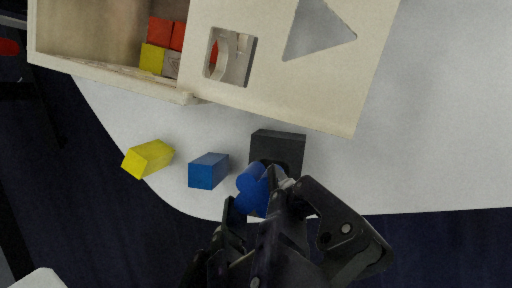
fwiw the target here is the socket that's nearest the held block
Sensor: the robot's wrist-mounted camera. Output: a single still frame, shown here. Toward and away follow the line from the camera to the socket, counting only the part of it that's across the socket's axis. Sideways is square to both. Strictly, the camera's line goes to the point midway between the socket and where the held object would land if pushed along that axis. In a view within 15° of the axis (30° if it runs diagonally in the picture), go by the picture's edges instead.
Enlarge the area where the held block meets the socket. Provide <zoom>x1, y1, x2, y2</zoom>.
<zoom>220, 110, 320, 210</zoom>
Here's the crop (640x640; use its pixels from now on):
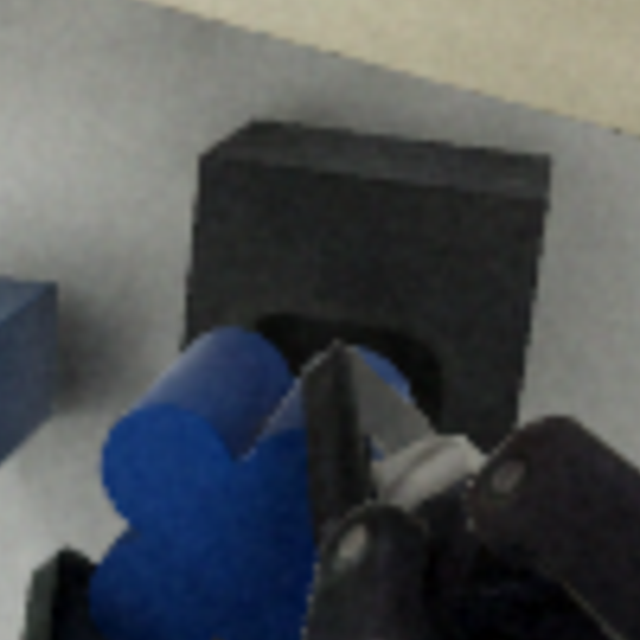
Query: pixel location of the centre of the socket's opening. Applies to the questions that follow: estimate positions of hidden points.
(328, 425)
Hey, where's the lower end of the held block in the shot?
(287, 452)
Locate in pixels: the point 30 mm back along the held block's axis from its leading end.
(244, 526)
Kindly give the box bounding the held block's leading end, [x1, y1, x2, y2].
[162, 319, 420, 585]
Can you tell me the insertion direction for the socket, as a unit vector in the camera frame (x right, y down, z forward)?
[0.21, -0.19, 0.96]
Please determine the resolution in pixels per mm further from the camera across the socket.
5.5
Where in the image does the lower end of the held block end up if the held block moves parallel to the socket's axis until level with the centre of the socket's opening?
(324, 383)
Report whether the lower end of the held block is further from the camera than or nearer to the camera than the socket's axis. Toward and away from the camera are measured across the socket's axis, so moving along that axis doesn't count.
nearer
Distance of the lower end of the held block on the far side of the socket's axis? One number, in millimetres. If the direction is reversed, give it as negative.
-6.3
